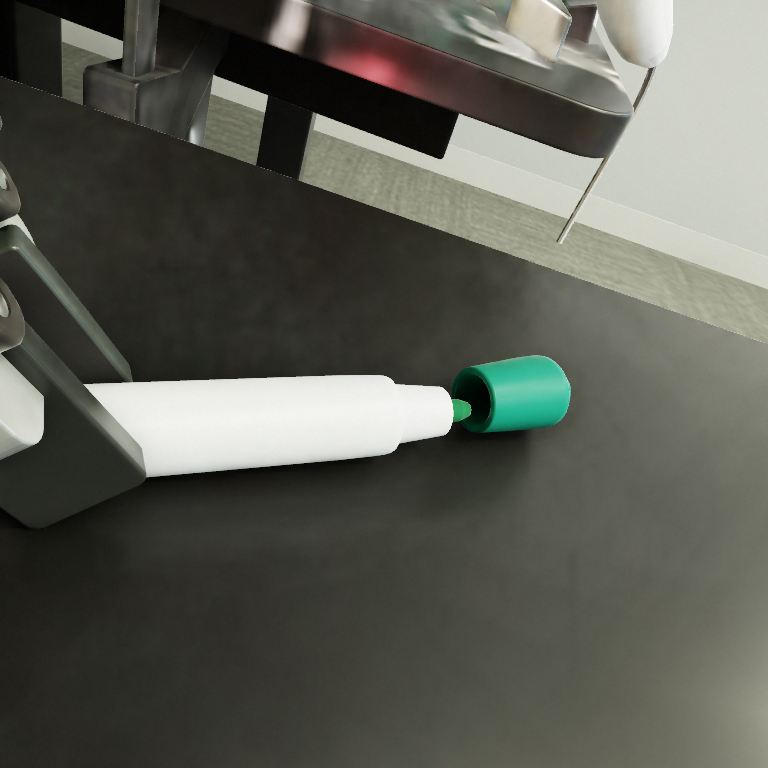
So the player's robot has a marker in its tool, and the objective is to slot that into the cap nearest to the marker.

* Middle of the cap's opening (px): [471, 400]
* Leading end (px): [468, 409]
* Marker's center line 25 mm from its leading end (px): [369, 415]
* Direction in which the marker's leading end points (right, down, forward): [0.91, -0.04, 0.42]
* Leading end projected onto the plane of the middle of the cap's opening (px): [479, 407]
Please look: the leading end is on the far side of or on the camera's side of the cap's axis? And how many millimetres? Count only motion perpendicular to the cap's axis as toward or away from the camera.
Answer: 2.5 mm to the camera's side
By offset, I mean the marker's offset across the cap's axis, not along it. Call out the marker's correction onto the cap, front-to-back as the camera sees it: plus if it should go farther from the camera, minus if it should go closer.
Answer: +2.5 mm
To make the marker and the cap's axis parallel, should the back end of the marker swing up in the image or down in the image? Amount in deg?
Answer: 3° down
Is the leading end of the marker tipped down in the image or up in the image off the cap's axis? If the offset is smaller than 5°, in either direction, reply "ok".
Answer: ok
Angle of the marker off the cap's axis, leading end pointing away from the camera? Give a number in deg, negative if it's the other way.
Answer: -4
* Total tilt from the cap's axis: 6°
